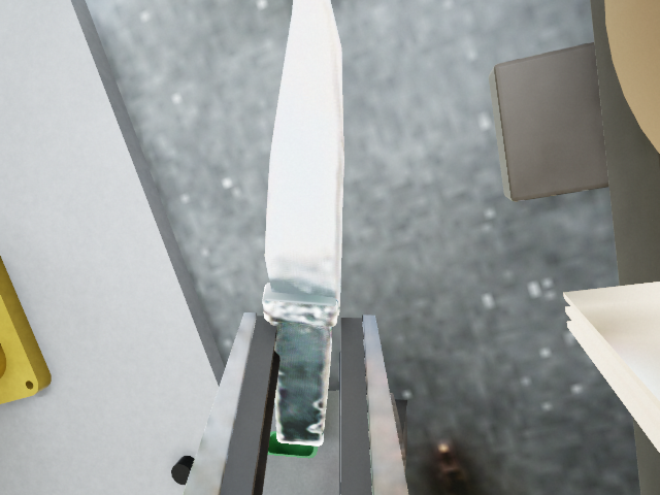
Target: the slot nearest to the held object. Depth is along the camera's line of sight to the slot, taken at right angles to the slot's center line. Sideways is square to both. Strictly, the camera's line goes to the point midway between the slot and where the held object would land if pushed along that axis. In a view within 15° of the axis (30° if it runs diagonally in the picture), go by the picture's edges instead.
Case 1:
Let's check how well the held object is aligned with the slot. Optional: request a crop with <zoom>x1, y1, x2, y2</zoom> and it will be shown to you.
<zoom>150, 275, 370, 495</zoom>
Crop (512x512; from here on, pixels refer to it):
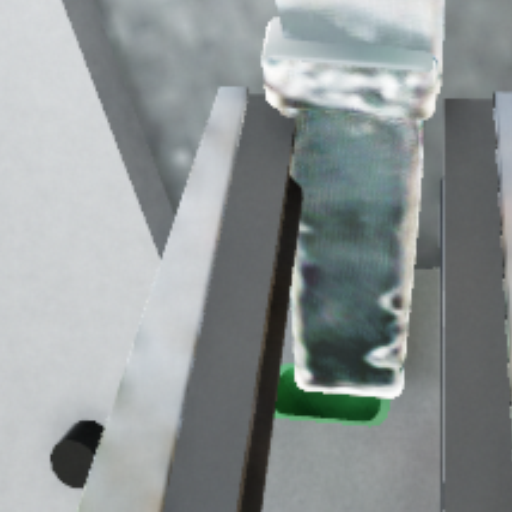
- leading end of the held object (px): [350, 379]
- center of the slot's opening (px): [328, 394]
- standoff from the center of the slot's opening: 12.2 mm
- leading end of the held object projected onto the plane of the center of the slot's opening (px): [365, 405]
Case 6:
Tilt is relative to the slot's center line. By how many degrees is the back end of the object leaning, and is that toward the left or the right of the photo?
13°, toward the right.
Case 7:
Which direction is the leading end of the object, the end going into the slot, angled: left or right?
left
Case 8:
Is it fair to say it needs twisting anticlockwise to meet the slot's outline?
No
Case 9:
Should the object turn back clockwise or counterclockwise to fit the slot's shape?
clockwise
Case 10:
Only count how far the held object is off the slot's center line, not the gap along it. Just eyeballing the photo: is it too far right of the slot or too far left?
It's too far right.
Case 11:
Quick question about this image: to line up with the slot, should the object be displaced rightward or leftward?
It should be displaced leftward.
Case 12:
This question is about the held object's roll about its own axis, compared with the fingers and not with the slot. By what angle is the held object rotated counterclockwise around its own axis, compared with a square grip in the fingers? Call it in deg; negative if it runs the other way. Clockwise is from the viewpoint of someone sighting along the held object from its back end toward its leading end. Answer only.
-3
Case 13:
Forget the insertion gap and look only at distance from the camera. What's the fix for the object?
Move it away from the camera.
